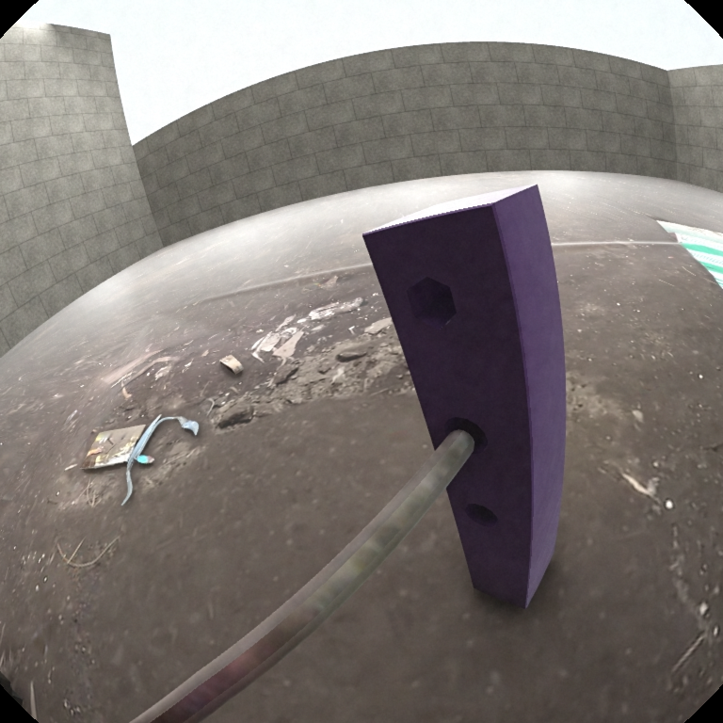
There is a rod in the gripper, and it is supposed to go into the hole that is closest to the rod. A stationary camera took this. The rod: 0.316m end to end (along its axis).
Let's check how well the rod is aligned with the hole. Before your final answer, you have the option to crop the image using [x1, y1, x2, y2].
[420, 390, 520, 490]
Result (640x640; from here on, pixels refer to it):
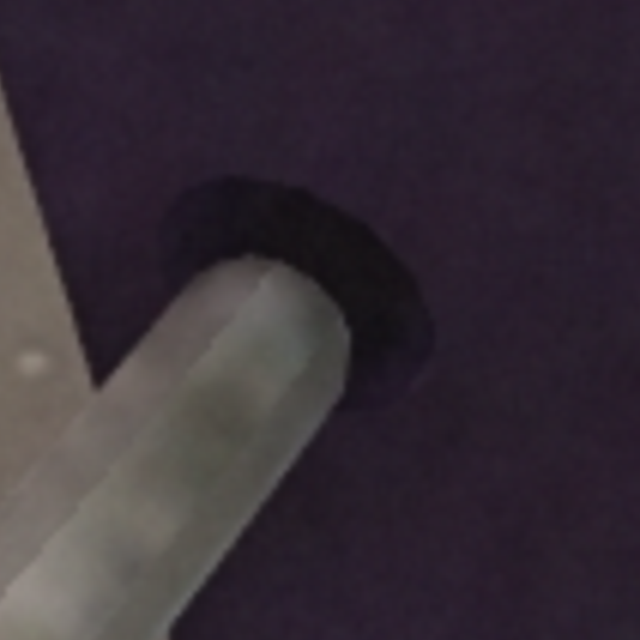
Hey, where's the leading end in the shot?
(288, 306)
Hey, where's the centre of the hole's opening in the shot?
(292, 298)
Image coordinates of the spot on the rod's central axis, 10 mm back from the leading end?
(159, 476)
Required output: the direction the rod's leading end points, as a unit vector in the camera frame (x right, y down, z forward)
[0.65, -0.48, 0.59]
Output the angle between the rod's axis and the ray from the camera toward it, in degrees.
50°
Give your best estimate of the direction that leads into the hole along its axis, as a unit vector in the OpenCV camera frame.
[0.64, -0.52, 0.57]
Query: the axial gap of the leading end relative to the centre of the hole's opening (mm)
0.6 mm
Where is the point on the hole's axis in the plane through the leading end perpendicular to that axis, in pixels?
(285, 309)
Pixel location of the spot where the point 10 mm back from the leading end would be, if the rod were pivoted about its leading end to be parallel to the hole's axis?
(160, 486)
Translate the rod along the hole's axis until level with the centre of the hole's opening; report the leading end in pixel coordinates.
(295, 296)
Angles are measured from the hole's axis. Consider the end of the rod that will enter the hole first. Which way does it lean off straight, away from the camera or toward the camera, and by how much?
Away from the camera, 3°
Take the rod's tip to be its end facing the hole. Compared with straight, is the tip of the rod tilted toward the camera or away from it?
The tip is tilted 3° away from the camera.
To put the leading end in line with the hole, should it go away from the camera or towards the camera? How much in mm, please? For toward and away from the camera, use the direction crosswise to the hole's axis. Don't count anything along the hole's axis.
away, 0.2 mm
